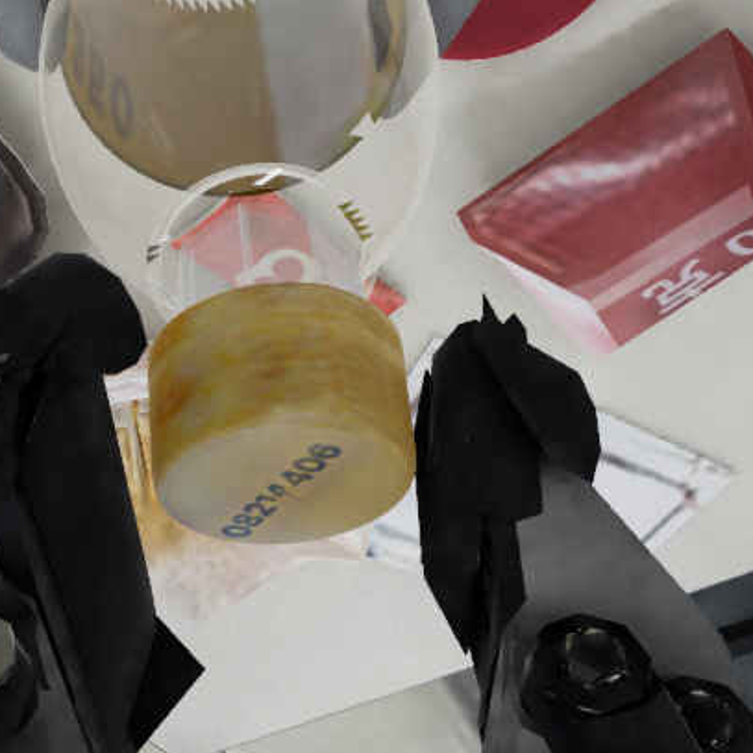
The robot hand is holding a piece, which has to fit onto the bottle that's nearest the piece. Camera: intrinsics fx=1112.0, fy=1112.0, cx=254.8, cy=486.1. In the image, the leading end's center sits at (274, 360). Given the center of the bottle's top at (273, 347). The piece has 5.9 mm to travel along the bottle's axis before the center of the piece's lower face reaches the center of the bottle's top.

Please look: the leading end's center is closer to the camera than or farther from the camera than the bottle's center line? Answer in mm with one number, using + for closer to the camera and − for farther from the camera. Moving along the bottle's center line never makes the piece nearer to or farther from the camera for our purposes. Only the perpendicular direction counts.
3

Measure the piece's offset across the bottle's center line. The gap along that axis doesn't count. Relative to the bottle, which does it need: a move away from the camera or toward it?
away

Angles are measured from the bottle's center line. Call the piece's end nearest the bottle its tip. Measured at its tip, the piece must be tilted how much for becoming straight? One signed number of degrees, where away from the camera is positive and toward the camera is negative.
+13.3°

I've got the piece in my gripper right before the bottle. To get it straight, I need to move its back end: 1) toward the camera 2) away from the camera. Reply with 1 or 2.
1

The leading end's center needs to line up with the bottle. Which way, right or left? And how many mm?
0 mm

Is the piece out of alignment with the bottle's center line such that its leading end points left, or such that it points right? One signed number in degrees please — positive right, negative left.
1.3
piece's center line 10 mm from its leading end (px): (281, 435)
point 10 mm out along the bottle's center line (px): (280, 404)
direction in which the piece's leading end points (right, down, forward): [-0.06, -0.87, 0.48]
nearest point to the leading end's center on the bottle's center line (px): (277, 380)
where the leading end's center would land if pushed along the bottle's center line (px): (270, 327)
